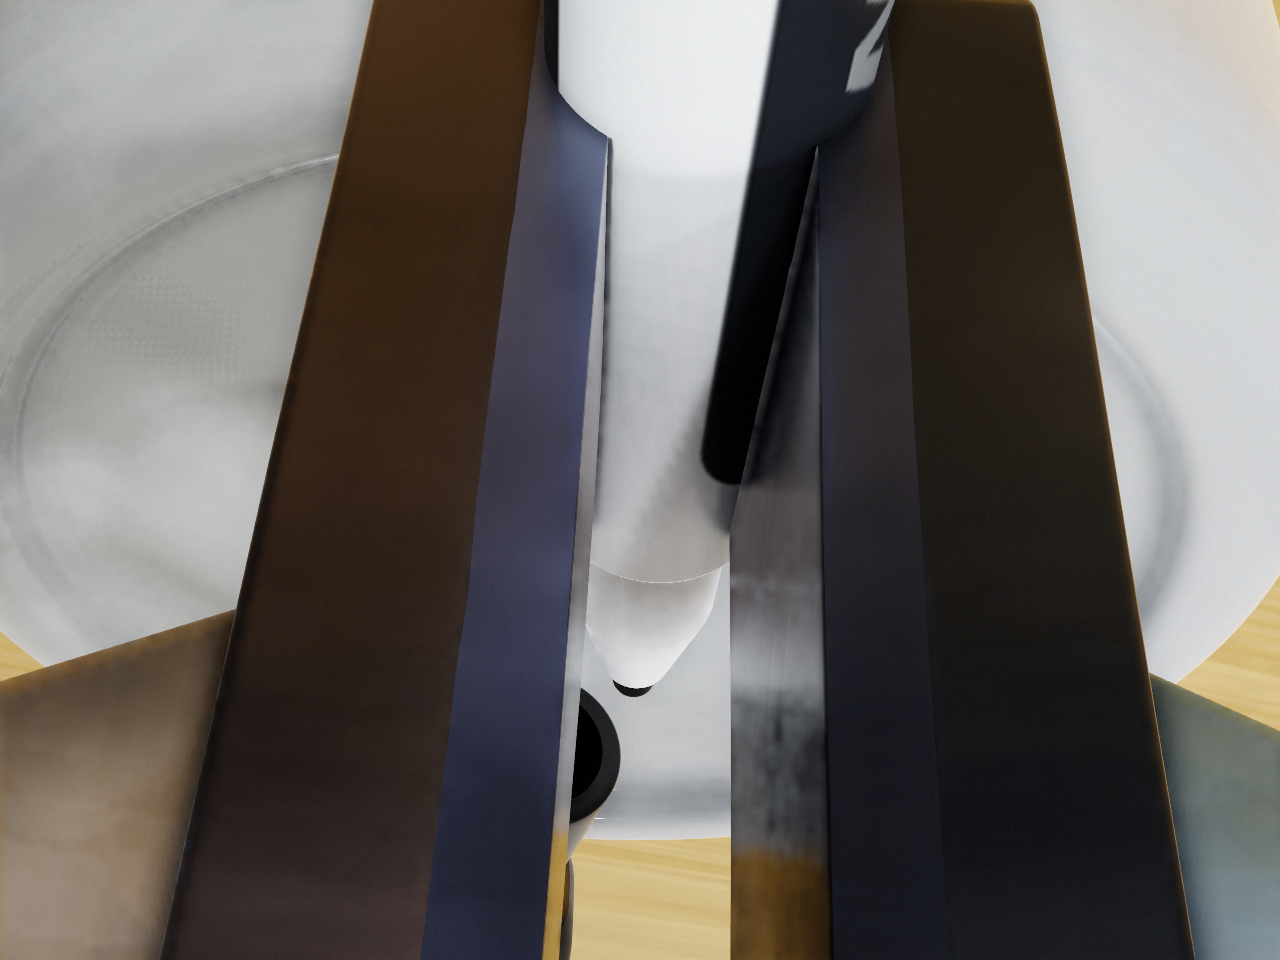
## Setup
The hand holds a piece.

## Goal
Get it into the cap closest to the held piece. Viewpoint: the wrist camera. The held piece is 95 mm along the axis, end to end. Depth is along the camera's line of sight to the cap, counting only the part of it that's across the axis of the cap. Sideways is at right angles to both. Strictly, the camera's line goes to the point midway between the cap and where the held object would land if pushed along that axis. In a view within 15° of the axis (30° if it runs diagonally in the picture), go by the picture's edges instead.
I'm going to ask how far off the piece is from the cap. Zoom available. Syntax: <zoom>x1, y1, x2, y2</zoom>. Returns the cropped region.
<zoom>390, 350, 980, 940</zoom>
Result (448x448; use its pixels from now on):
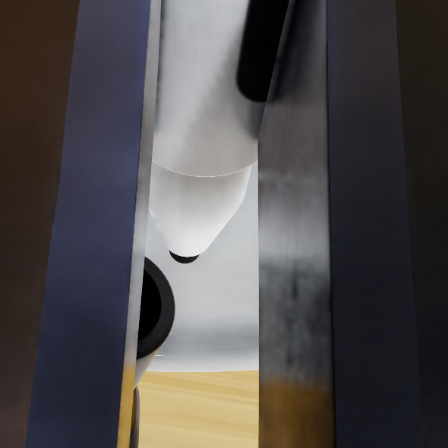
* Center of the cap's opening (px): (114, 300)
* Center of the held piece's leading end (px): (183, 258)
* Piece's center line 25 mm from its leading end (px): (206, 68)
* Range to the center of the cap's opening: 8.7 cm
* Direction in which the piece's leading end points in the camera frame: [-0.06, 0.54, 0.84]
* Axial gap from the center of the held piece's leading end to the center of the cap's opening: 5.8 mm
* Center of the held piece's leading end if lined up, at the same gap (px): (132, 265)
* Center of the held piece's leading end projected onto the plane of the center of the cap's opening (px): (163, 292)
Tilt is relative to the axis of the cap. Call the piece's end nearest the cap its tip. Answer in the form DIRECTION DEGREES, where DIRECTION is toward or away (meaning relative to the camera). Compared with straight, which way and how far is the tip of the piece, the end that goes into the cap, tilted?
away 9
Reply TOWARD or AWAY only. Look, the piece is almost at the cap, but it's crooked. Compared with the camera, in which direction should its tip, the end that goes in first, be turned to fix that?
TOWARD
